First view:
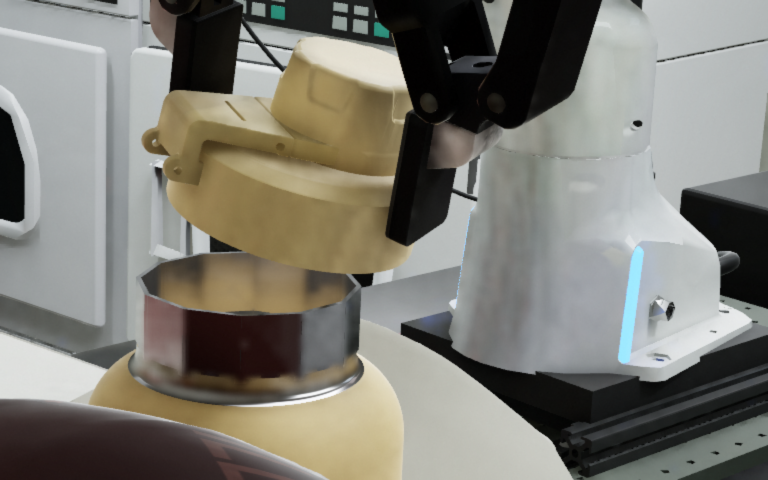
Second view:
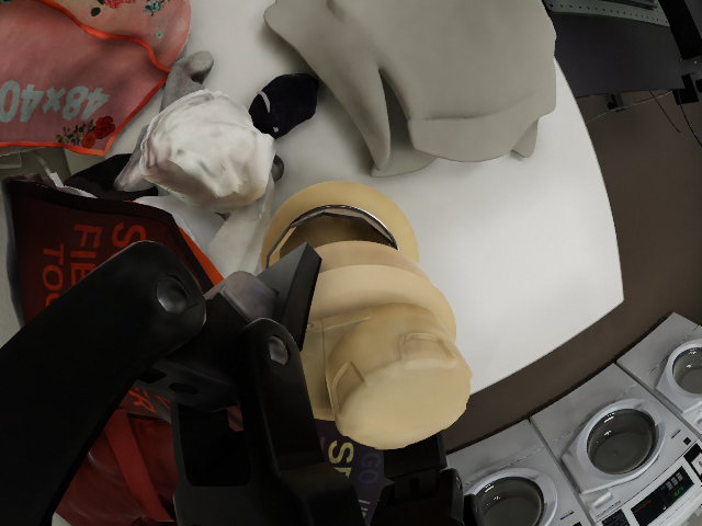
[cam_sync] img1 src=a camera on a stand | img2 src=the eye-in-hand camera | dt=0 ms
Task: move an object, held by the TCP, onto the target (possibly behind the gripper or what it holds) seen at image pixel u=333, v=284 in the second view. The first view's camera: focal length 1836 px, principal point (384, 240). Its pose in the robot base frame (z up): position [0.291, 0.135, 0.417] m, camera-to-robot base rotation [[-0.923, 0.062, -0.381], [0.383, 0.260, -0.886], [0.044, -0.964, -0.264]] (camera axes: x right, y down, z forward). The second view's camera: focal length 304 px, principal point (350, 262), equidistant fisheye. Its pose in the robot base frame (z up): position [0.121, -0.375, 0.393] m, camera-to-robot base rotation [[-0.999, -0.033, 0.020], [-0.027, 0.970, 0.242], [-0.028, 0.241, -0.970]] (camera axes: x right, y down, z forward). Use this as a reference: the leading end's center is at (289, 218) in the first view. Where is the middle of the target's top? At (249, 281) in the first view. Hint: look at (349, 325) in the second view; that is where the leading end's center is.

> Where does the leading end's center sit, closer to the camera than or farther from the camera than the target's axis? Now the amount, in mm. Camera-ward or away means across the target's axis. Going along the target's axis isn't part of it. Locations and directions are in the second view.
Farther, 8.3 mm
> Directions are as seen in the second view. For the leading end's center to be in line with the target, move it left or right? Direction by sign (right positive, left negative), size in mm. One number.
-9.1
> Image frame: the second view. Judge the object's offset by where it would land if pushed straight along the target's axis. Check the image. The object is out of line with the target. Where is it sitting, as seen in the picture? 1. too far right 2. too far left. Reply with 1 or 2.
1
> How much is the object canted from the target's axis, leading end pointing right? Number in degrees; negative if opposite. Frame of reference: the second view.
-11
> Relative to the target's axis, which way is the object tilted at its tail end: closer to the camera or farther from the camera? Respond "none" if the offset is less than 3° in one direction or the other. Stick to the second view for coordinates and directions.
Farther
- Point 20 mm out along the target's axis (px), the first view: (251, 212)
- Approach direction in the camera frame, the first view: [-0.04, 0.96, 0.26]
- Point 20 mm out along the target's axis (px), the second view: (328, 301)
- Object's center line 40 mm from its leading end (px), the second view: (369, 407)
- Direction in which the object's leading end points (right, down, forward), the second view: [-0.14, -0.41, 0.90]
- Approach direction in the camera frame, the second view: [0.03, -0.24, 0.97]
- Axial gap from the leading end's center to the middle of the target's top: 20.4 mm
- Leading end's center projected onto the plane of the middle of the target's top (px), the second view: (351, 305)
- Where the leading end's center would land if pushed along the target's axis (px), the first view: (287, 289)
